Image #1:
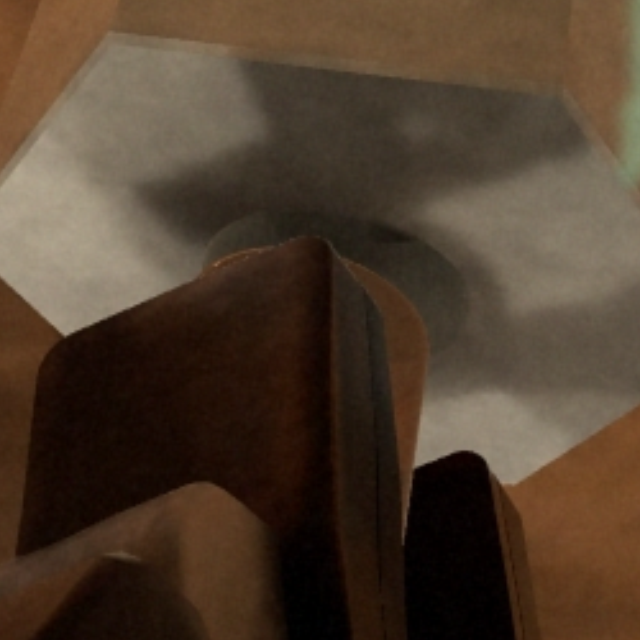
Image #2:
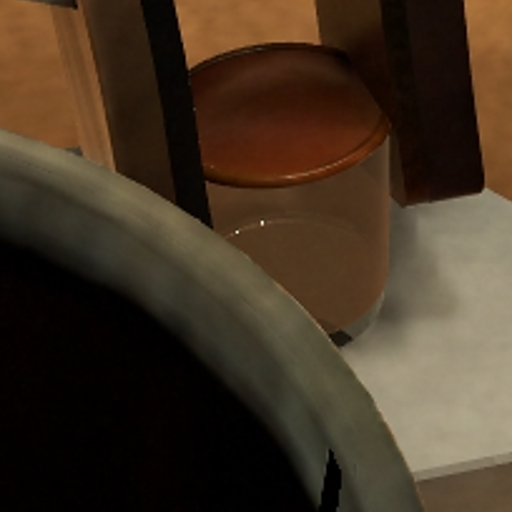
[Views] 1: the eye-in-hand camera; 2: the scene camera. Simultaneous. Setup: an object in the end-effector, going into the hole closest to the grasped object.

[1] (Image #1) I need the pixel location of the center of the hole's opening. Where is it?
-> (336,290)
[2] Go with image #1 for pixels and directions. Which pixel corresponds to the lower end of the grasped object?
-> (307,323)
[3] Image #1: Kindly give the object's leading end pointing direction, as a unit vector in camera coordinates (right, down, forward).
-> [0.18, -0.63, 0.75]
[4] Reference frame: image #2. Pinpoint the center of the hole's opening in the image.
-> (273,284)
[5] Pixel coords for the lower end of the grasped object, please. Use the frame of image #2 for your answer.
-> (286,280)
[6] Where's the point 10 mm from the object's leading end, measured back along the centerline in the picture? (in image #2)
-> (278,190)
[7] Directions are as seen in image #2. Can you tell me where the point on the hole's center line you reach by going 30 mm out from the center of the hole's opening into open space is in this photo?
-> (286,3)
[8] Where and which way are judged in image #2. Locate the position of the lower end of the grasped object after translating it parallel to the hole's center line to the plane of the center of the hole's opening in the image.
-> (284,300)
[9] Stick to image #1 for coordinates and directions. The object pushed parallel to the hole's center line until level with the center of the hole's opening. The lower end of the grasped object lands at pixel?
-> (312,297)
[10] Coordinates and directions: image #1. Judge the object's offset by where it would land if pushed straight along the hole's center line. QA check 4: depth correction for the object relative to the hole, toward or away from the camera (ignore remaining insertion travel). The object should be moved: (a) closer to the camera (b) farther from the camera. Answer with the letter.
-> a
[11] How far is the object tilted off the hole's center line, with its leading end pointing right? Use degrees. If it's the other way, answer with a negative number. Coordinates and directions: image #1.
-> +1
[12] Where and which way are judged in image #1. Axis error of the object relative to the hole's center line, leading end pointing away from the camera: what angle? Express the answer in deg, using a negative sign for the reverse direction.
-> +6
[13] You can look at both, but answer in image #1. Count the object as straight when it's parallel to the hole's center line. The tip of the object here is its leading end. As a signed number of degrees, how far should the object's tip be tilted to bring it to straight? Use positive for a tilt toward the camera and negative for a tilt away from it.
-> +6°
